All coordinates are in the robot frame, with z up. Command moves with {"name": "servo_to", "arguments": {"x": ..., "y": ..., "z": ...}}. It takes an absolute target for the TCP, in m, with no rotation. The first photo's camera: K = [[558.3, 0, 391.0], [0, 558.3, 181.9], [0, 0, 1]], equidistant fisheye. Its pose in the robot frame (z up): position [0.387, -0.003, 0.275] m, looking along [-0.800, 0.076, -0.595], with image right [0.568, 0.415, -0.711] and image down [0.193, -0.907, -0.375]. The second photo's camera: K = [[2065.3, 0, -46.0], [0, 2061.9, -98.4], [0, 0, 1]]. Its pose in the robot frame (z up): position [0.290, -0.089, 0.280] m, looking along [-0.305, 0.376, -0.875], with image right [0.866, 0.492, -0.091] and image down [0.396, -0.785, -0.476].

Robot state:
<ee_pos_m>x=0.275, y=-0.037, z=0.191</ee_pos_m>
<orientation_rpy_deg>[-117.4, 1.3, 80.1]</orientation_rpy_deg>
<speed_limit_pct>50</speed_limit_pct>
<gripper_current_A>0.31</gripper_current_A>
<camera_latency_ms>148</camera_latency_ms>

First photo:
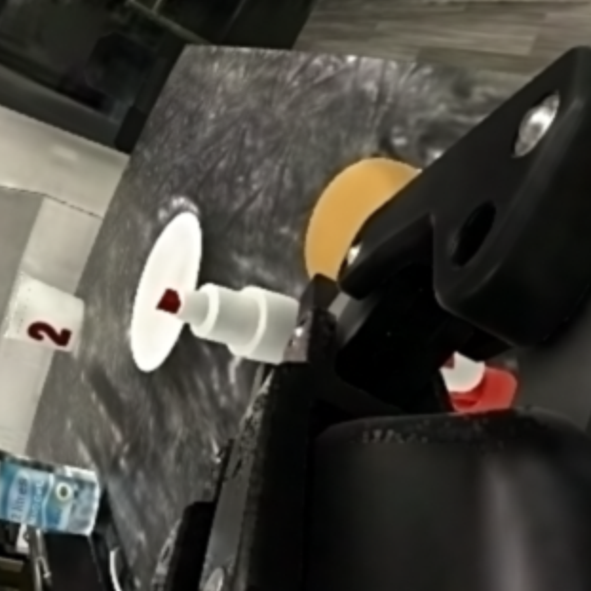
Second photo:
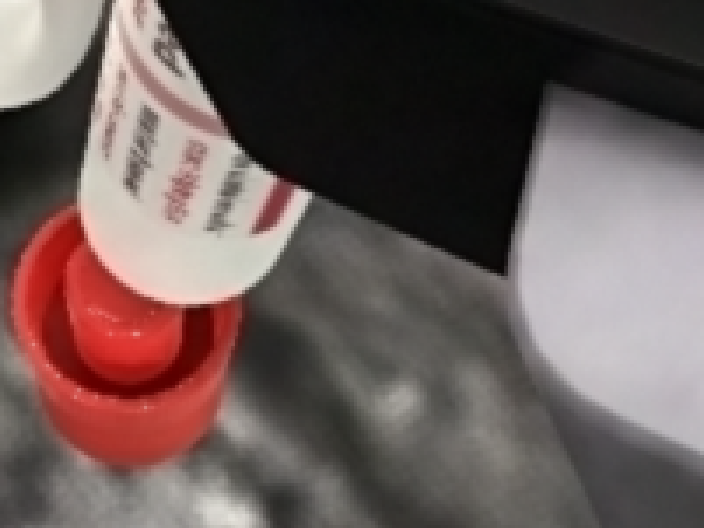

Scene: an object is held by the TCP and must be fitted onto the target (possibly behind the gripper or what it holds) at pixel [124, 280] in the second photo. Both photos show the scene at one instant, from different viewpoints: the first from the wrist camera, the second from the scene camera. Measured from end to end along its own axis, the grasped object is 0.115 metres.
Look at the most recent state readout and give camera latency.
148 ms

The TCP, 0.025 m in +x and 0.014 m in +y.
{"name": "servo_to", "arguments": {"x": 0.300, "y": -0.023, "z": 0.191}}
